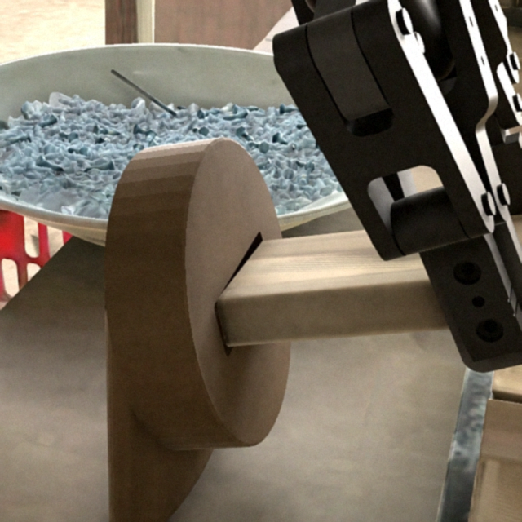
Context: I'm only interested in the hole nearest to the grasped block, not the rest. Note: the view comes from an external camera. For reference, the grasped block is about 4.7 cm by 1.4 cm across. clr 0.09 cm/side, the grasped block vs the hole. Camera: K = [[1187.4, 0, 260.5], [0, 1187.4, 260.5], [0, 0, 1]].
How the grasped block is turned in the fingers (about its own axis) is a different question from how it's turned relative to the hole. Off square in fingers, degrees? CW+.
+6°
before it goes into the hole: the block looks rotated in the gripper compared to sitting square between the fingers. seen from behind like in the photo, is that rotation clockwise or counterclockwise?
clockwise
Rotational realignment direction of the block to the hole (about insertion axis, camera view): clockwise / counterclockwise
counterclockwise
